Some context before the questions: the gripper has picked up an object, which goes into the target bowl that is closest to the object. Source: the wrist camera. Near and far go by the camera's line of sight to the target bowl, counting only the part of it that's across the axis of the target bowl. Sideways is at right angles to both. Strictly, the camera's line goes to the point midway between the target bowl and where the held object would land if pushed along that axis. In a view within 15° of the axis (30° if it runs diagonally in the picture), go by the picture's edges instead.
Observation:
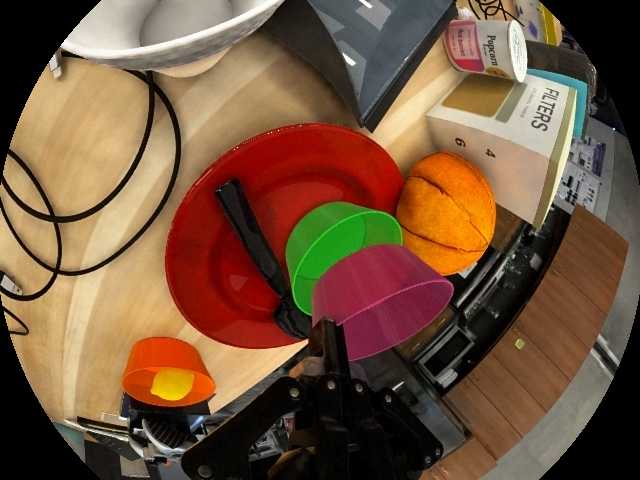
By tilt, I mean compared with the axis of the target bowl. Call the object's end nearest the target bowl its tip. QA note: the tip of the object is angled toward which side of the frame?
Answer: Right
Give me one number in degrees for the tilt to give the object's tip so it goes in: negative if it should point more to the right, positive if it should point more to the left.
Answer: +14°
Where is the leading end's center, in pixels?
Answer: [364, 282]
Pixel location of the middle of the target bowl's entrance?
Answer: [353, 271]
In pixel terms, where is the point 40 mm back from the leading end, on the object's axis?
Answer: [383, 321]
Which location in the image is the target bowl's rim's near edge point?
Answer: [322, 237]
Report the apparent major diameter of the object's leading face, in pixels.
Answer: 108 px
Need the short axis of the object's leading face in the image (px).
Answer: 56 px
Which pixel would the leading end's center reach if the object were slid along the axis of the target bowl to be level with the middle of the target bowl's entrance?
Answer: [354, 272]
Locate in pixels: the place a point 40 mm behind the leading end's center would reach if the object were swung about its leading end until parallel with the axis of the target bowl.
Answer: [393, 314]
